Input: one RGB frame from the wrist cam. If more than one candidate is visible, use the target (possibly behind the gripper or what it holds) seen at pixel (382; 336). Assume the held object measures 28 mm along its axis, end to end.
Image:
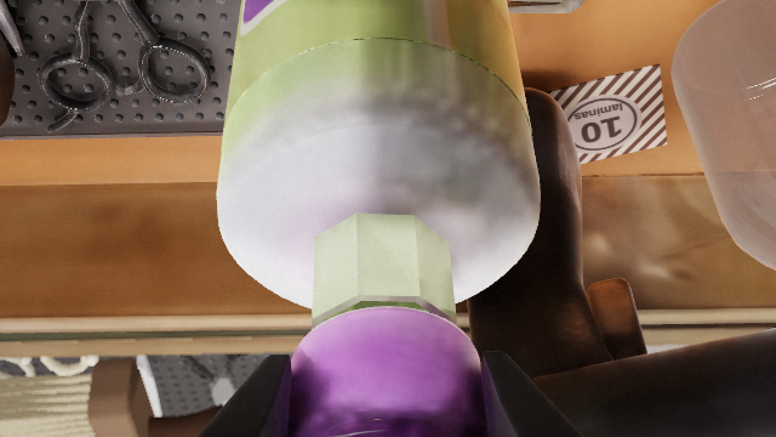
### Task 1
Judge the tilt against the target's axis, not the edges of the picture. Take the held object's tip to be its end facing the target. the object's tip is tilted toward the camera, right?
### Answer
no
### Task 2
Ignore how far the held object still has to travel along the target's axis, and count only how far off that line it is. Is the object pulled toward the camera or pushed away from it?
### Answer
pushed
